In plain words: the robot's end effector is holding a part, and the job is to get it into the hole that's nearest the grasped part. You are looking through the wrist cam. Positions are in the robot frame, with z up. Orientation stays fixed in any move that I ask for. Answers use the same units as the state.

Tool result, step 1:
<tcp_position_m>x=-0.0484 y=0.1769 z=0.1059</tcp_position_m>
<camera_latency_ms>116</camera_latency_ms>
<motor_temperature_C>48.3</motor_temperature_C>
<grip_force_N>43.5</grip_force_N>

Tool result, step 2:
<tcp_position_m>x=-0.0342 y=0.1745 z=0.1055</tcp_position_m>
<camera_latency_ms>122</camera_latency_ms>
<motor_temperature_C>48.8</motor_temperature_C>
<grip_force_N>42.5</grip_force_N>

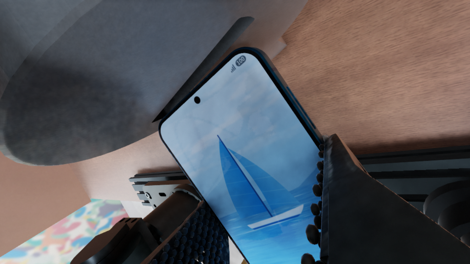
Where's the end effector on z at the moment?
0.1055
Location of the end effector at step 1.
x=-0.0484 y=0.1769 z=0.1059
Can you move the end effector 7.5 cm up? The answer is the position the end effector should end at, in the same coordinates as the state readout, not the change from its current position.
x=-0.0342 y=0.1745 z=0.1805
